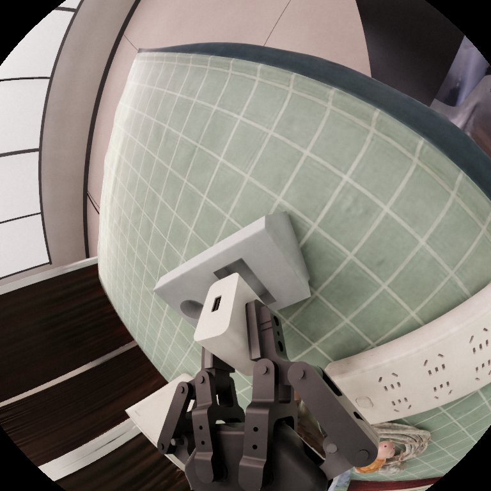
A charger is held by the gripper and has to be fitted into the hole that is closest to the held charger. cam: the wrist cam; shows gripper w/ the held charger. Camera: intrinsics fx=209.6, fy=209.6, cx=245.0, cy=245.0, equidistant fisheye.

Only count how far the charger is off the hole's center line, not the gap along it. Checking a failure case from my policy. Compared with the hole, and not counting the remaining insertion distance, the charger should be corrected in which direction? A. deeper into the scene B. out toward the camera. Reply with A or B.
B
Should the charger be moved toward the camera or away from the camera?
toward the camera
